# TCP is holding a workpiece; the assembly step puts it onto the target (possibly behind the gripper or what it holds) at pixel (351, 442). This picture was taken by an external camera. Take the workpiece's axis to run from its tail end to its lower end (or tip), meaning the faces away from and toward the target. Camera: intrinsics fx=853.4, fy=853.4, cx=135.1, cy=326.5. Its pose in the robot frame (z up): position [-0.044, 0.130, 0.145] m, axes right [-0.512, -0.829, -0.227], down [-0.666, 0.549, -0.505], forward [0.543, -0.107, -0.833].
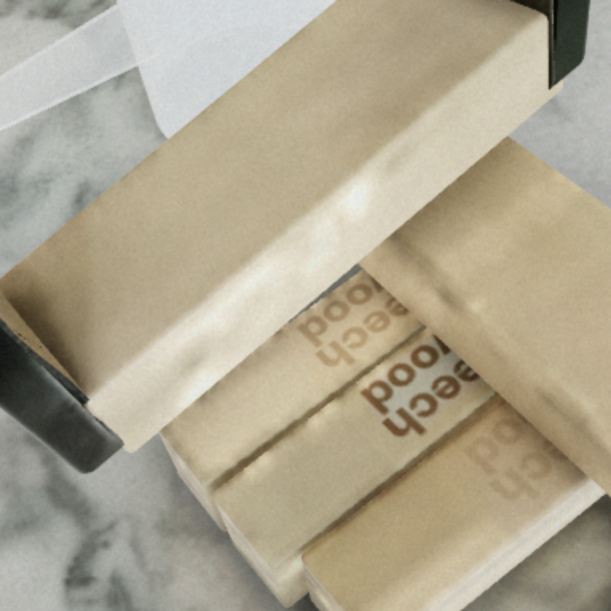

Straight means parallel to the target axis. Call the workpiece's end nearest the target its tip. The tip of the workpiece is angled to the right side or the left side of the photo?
It is angled to the right side.
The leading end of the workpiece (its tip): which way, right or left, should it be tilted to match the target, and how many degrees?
Left, 8°
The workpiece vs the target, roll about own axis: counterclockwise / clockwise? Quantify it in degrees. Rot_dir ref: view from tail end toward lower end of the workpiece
1 degree counterclockwise
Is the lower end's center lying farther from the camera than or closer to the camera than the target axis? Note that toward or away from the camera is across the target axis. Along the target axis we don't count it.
farther
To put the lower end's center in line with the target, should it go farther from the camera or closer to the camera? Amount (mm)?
23.8 mm closer
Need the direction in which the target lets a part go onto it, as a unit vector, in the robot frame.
[0.00, 0.00, -1.00]
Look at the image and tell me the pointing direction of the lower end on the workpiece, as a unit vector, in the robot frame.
[-0.09, -0.11, -0.99]
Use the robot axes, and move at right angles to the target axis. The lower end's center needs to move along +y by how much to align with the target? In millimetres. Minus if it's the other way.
+8.5
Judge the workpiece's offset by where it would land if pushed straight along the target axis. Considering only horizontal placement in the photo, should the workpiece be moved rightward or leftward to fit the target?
It should be moved rightward.
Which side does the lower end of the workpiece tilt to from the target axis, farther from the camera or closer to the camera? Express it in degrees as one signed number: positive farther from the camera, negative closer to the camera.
-1
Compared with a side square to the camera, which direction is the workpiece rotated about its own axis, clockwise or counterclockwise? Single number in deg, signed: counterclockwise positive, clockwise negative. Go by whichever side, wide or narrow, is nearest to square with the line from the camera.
+25
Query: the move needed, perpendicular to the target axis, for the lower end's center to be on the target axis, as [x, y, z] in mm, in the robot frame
[-22.9, 8.5, 0.0]
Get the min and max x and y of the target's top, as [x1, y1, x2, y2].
[207, 326, 498, 571]
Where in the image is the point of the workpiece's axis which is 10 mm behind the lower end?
(274, 173)
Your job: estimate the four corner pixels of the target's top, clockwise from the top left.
(207, 491), (423, 326), (498, 392), (272, 571)
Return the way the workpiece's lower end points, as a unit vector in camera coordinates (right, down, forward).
[0.36, 0.50, 0.79]
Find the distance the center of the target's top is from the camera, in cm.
13.0 cm
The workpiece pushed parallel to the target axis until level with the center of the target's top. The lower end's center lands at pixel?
(302, 308)
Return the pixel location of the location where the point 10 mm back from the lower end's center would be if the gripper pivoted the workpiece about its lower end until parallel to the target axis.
(285, 173)
